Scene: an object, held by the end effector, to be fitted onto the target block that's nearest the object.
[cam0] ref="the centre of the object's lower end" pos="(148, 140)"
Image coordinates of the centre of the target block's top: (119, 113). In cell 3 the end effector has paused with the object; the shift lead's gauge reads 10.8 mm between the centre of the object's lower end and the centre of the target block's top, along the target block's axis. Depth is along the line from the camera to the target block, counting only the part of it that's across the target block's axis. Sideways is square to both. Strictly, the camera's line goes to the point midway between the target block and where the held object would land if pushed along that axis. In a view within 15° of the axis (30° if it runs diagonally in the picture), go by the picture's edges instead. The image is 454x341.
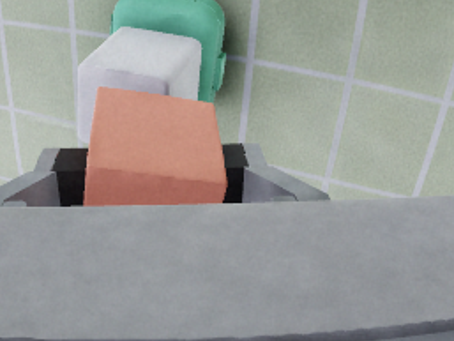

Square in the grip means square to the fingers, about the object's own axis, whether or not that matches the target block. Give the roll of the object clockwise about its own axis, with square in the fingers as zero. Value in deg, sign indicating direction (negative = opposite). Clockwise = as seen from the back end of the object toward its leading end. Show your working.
Across its leading end, its midline runs from (92, 133) to (203, 147)
Square in the fingers, that would run from (92, 141) to (204, 139)
So it's rolled about 10° clockwise
Answer: 10
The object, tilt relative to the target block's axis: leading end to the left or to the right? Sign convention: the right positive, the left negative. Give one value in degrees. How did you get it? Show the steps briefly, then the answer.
Leading end at (148, 140)
20 mm back along its center line: (146, 185)
If it were straight, that would be at (121, 176)
The difference has a component of 25.2 px to the right
At about 3.57 px/mm, that's 25.2 / 3.57 = 7.1 mm
Its back end leans asin(7.1 / 20) = 21° that way, so its leading end points to the left
Answer: -21
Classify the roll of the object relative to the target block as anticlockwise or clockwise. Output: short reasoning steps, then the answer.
Across its leading end, its midline runs from (92, 133) to (203, 147)
Matched to the target block, that would run from (92, 139) to (204, 141)
So it's rolled about 8° clockwise
Answer: clockwise
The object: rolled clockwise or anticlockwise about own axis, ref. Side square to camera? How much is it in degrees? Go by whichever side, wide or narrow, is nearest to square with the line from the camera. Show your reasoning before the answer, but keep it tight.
Across its leading end, its midline runs from (92, 133) to (203, 147)
Square to the camera, that would run from (92, 138) to (204, 142)
So it's rolled about 6° clockwise
Answer: 6° clockwise
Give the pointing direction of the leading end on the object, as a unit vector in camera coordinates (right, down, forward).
[0.02, -0.66, 0.75]
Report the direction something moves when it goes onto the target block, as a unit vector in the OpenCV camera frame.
[0.37, -0.53, 0.76]
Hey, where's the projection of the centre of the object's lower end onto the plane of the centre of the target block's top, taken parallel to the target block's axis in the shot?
(160, 123)
